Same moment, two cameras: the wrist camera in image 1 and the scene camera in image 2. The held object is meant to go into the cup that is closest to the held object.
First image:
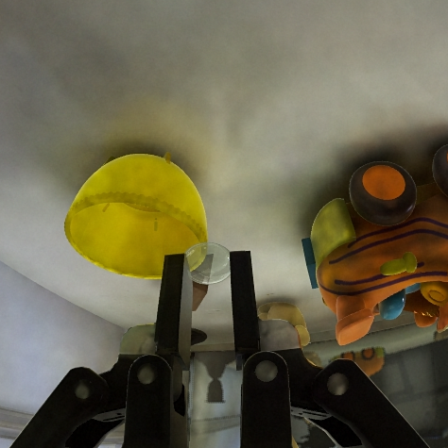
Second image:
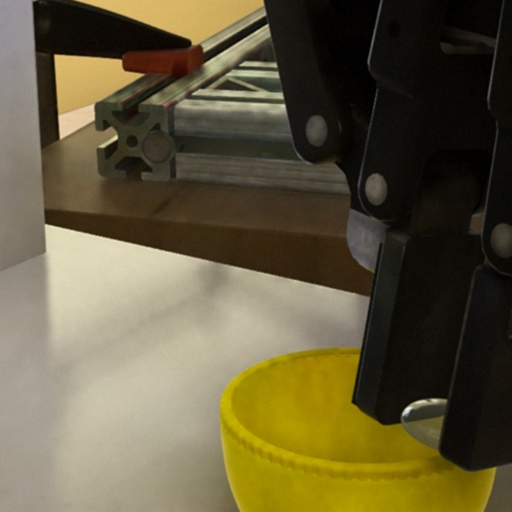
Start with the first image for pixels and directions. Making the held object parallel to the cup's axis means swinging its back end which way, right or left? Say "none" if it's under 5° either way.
none
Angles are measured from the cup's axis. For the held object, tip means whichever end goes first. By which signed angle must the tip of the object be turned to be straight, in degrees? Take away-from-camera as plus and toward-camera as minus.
-16°
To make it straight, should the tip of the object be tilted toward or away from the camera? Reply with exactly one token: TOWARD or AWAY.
TOWARD
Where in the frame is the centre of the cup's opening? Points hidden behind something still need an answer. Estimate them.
[133, 247]
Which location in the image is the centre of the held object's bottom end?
[208, 259]
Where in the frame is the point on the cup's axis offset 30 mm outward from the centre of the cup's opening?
[120, 320]
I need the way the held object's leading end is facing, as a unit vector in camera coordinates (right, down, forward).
[0.03, -0.64, 0.77]
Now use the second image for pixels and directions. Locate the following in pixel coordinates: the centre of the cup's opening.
[357, 401]
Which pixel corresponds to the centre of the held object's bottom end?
[449, 442]
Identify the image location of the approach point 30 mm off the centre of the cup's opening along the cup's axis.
[360, 267]
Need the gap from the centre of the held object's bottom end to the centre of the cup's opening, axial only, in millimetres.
3.7 mm
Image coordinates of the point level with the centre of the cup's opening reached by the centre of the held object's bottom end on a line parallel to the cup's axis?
[449, 460]
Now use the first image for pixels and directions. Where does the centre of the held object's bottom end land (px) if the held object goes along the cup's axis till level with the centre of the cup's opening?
[208, 251]
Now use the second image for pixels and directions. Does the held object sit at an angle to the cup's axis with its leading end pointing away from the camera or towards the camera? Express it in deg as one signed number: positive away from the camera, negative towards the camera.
-9
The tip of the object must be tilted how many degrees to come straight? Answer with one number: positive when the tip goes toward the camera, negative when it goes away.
-9°
